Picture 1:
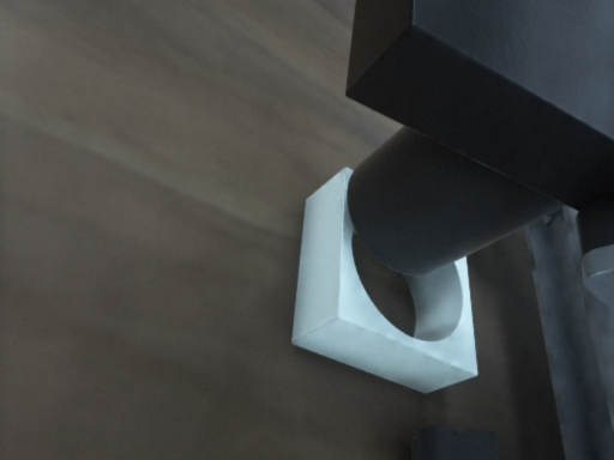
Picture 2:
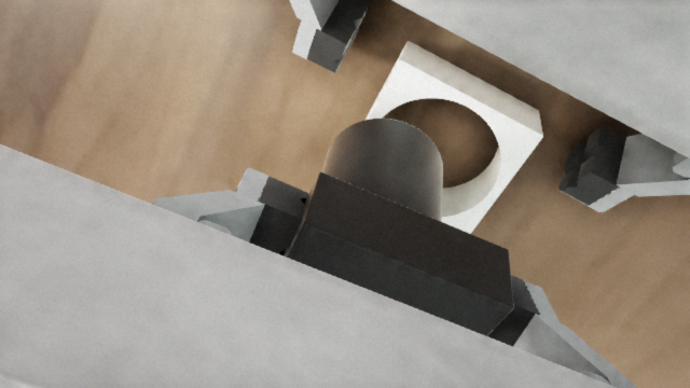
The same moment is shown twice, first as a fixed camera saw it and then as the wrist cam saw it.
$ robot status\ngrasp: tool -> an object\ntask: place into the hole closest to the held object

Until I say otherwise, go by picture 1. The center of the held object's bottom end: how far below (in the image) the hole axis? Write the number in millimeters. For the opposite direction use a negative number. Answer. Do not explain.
-14
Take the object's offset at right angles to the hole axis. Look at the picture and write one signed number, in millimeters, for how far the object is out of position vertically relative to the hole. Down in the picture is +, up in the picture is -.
-14 mm
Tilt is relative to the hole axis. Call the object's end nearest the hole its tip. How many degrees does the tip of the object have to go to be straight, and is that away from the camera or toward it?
9°, toward the camera
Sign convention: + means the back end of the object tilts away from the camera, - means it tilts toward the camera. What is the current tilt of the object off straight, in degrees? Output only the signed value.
-9
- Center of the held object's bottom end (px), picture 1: (401, 214)
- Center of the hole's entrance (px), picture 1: (410, 268)
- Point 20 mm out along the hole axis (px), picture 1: (467, 236)
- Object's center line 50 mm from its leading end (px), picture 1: (549, 115)
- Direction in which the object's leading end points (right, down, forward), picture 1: [-0.48, 0.38, 0.79]
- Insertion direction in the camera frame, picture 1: [-0.58, 0.44, 0.69]
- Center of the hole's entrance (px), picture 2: (432, 161)
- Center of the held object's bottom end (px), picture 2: (383, 167)
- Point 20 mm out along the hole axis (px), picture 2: (426, 193)
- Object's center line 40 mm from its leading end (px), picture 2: (369, 259)
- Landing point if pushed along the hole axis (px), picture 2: (386, 161)
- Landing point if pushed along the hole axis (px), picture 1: (390, 221)
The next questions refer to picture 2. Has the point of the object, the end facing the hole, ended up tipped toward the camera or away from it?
Toward the camera
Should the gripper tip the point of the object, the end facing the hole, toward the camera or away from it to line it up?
Away from it
